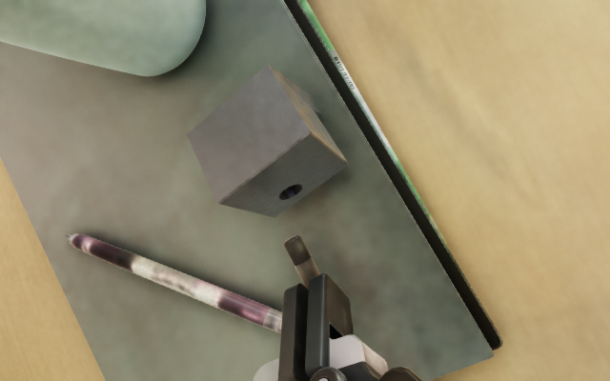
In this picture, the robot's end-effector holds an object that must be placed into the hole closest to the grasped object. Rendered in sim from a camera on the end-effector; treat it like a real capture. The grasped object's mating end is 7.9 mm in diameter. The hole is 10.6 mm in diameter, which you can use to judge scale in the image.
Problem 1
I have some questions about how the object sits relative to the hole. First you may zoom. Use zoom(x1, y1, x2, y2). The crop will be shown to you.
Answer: zoom(220, 140, 350, 270)
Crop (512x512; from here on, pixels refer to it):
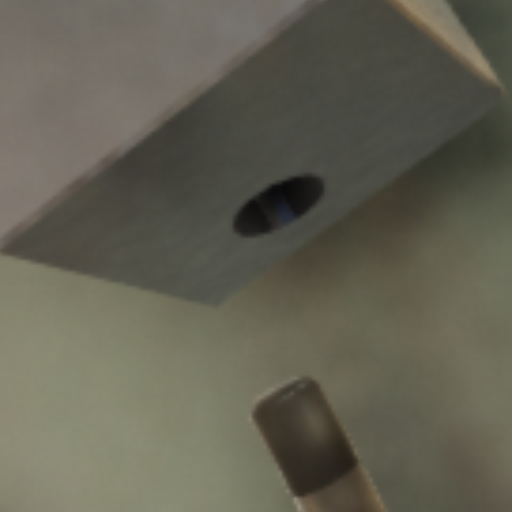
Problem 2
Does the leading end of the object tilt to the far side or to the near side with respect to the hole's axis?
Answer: Near side
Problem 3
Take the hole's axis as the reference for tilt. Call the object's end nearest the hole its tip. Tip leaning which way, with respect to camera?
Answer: Toward the camera.
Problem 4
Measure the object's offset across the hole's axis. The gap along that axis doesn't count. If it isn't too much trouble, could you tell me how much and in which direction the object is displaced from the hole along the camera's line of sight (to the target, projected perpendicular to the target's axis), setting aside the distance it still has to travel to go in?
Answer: 6.4 mm away from the camera
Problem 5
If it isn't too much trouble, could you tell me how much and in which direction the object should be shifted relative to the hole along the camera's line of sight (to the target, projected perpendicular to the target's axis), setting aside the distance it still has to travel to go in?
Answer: 6.4 mm toward the camera
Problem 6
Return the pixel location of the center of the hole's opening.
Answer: (279, 206)
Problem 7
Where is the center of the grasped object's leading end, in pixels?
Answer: (279, 388)
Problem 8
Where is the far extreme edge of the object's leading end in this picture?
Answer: (277, 383)
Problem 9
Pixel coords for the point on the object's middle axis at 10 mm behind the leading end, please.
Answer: (324, 474)
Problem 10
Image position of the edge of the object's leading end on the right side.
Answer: (313, 370)
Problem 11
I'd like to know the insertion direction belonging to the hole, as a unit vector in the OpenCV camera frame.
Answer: [-0.46, -0.80, 0.39]
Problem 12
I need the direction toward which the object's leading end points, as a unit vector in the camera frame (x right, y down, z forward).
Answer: [-0.46, -0.89, -0.04]
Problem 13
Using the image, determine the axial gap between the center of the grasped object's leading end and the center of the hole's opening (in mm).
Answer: 15.2
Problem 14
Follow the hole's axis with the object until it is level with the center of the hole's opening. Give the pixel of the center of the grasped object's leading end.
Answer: (216, 267)
